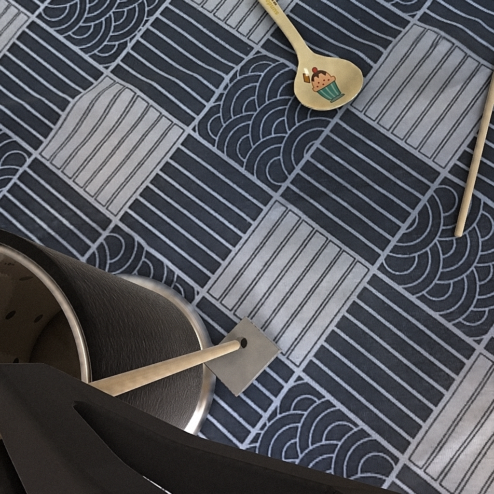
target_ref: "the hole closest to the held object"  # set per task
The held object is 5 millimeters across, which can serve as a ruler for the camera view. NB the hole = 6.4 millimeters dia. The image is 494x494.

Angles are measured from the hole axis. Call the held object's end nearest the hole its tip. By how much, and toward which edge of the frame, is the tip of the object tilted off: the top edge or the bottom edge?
4° toward the top edge
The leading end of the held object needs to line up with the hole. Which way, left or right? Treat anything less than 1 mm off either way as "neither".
Right
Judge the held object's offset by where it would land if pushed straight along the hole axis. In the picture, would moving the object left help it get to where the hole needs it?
No
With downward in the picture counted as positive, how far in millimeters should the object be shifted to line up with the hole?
-1.2 mm
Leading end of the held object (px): (235,345)
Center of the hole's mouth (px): (241,342)
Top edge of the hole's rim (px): (241,336)
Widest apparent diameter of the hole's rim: 13 px
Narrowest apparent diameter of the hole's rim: 12 px
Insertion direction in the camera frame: [0.09, 0.20, 0.98]
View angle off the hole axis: 6 deg
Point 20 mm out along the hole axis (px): (236,342)
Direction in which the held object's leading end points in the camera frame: [0.19, 0.12, 0.97]
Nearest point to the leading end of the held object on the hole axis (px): (240,342)
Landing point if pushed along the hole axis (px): (236,345)
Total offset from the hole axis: 2.8 mm
